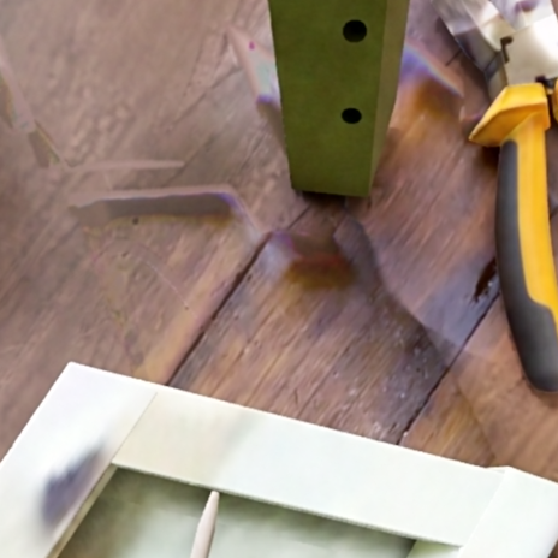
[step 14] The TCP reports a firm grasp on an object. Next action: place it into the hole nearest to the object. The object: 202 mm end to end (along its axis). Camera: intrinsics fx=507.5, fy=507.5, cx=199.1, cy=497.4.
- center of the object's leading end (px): (215, 492)
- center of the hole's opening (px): (354, 31)
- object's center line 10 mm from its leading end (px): (208, 522)
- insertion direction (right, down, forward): [0.28, -0.96, 0.00]
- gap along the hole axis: 15.09 cm
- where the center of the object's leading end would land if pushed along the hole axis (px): (348, 30)

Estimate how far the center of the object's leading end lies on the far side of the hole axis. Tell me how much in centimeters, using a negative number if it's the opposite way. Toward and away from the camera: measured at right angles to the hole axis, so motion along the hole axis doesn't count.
0.02

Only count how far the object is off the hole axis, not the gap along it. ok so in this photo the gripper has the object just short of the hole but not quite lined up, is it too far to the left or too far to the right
too far to the left

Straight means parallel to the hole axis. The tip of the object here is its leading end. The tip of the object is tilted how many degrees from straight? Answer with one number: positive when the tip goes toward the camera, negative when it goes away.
+4.0°

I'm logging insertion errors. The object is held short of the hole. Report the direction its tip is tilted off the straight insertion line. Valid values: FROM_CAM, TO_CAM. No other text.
TO_CAM

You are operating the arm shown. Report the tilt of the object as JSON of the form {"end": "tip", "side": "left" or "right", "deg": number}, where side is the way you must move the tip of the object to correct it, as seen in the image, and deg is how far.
{"end": "tip", "side": "right", "deg": 2.8}

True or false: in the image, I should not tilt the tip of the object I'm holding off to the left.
True
